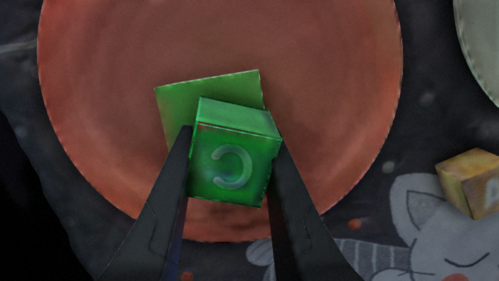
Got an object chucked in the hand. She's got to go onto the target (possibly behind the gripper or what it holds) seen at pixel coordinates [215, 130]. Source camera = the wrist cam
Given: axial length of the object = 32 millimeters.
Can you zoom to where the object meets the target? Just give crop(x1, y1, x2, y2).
crop(70, 0, 340, 270)
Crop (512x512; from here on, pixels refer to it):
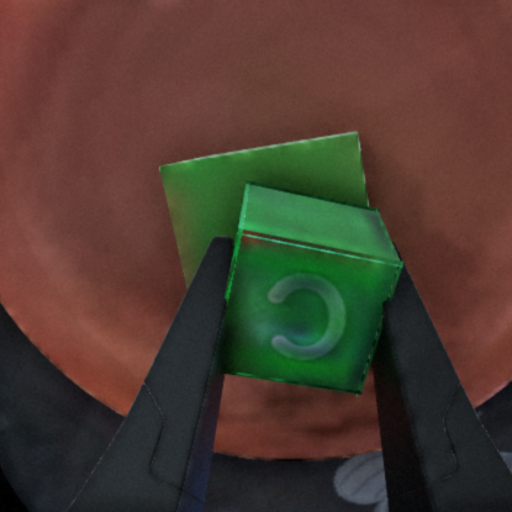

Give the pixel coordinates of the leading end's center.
(299, 254)

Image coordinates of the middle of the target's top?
(275, 248)

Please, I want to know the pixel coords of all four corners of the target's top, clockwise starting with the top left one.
(156, 165), (357, 132), (386, 325), (201, 352)

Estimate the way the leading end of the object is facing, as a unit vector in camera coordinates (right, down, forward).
[-0.09, -0.42, 0.90]

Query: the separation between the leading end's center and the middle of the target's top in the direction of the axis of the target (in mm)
5.6

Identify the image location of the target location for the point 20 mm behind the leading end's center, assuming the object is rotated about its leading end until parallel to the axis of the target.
(291, 277)

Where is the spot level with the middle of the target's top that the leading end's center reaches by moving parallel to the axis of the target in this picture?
(301, 249)

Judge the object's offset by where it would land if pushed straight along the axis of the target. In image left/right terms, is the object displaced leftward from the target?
No

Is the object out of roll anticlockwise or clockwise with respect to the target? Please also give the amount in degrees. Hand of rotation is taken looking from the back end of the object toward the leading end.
23° clockwise

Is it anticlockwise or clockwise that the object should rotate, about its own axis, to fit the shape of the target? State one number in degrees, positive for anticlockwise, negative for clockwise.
23

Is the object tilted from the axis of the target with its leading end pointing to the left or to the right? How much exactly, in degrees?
6° left

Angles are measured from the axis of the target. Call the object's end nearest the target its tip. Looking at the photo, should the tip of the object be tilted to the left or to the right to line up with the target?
To the right.

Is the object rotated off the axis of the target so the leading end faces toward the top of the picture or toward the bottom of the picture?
up

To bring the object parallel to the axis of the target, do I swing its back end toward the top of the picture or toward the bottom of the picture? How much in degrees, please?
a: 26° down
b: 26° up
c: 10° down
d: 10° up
d
